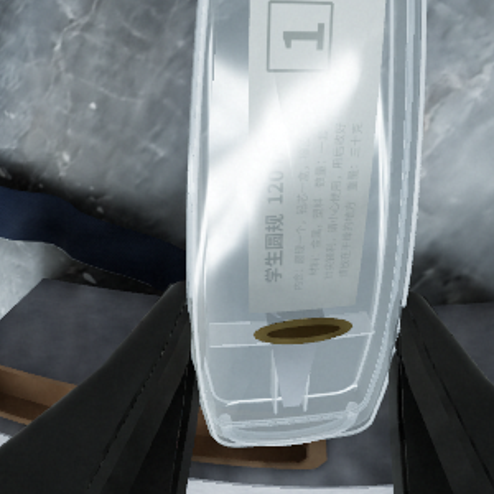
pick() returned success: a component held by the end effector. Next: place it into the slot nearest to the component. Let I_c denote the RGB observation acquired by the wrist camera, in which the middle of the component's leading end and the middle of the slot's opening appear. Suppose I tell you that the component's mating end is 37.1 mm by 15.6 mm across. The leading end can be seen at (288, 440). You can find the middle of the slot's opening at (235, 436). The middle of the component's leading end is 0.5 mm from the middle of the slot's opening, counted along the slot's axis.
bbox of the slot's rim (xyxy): [156, 407, 309, 463]
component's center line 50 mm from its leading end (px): (296, 309)
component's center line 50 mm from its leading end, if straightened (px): (295, 288)
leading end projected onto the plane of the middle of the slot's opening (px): (288, 441)
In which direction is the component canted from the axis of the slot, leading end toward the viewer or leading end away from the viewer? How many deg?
away, 9°
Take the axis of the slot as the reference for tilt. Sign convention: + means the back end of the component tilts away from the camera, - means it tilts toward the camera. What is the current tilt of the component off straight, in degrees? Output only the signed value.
-9
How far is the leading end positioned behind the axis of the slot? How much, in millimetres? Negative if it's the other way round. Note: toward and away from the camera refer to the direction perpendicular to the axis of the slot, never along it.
-1.9
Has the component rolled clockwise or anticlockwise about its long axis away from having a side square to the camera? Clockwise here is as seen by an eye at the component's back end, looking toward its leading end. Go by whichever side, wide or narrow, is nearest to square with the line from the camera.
anticlockwise
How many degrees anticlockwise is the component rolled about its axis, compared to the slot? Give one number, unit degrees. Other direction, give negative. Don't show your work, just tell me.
11
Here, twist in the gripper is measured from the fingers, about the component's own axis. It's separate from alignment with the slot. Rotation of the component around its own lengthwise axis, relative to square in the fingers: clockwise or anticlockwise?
anticlockwise
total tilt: 9°
